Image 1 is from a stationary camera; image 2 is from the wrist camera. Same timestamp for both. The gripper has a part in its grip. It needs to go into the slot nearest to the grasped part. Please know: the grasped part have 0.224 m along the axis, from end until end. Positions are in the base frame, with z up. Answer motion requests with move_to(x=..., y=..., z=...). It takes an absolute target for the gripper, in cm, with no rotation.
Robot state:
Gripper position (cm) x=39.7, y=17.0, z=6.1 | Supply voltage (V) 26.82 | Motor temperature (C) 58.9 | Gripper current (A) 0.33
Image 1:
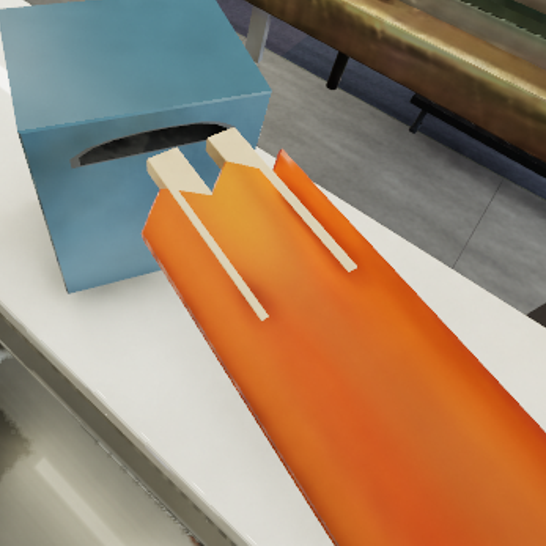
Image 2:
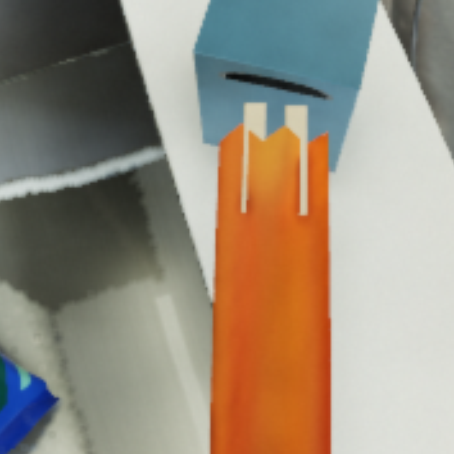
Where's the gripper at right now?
x=39.7, y=17.0, z=6.1
